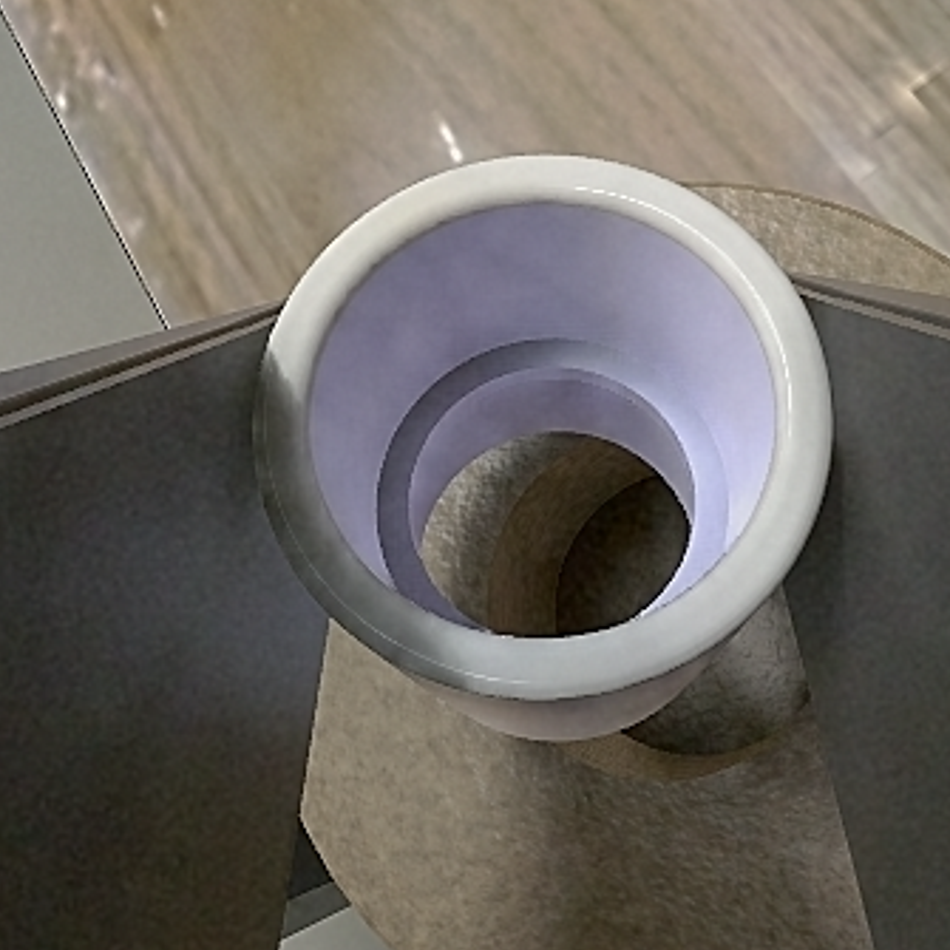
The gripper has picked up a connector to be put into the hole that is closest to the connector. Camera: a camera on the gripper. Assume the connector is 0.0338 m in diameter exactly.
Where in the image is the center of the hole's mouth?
(653, 597)
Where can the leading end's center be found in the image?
(558, 564)
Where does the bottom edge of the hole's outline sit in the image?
(656, 781)
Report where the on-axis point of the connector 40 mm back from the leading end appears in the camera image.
(543, 421)
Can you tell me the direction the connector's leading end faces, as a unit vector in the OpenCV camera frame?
[0.02, 0.31, 0.95]
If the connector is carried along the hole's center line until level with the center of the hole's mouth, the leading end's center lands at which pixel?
(570, 568)
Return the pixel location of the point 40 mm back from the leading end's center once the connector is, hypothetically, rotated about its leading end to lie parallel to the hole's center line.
(381, 508)
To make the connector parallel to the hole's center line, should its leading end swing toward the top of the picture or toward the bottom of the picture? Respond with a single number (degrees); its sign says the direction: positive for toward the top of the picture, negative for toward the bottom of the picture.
+7
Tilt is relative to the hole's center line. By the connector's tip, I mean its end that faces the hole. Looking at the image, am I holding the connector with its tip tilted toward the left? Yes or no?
Yes
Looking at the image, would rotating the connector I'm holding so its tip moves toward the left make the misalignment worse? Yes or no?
Yes
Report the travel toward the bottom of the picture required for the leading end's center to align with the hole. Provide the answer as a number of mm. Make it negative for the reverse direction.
+3.1
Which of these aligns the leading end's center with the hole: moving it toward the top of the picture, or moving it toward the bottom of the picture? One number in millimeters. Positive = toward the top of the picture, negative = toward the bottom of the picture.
-3.1
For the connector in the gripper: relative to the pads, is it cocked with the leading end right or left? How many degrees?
0°
